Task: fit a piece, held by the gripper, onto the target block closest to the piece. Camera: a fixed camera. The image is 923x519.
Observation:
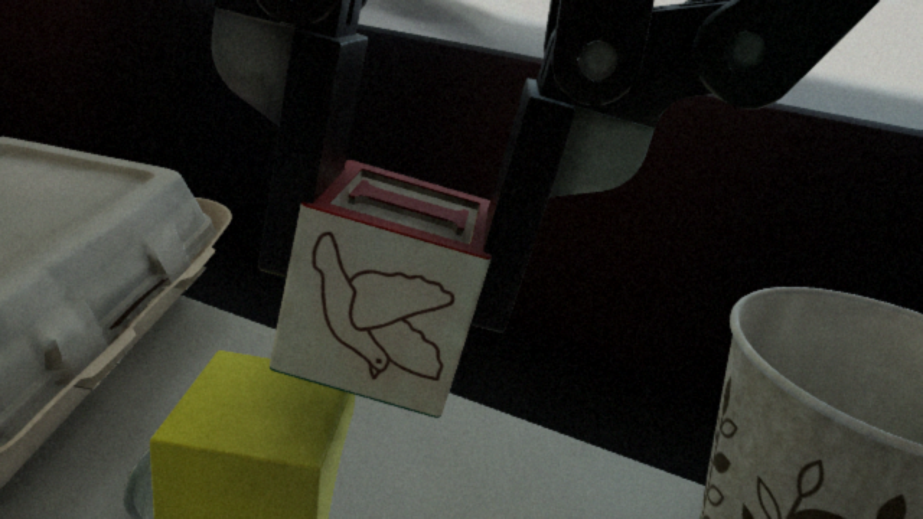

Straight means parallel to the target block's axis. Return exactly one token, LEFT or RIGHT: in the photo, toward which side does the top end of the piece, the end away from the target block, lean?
RIGHT
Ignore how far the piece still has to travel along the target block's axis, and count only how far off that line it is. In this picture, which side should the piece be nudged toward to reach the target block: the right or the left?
It should be nudged toward the left.
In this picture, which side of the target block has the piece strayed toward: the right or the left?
It has strayed toward the right.
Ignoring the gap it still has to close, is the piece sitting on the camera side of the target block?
No
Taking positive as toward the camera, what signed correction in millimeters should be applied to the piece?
+0.7 mm
